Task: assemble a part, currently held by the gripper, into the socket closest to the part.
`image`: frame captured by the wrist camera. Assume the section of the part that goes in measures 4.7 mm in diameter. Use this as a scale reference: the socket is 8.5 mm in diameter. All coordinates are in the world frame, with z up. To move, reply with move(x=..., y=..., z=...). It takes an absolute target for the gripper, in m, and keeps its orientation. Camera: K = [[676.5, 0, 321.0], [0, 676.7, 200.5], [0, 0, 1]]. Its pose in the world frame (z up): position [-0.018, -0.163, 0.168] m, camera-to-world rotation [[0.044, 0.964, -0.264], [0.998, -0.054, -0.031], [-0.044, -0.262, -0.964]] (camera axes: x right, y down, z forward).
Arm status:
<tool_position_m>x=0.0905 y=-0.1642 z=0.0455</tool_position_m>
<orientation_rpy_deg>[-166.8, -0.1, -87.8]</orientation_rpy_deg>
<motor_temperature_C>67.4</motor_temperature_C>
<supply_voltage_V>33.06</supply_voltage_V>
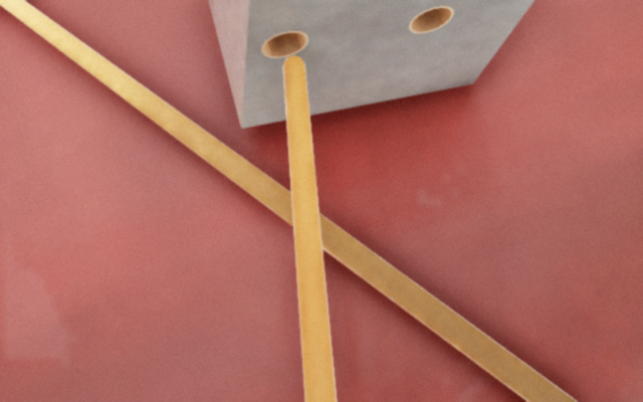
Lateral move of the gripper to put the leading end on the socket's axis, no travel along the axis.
move(x=0.0906, y=-0.1648, z=0.0422)
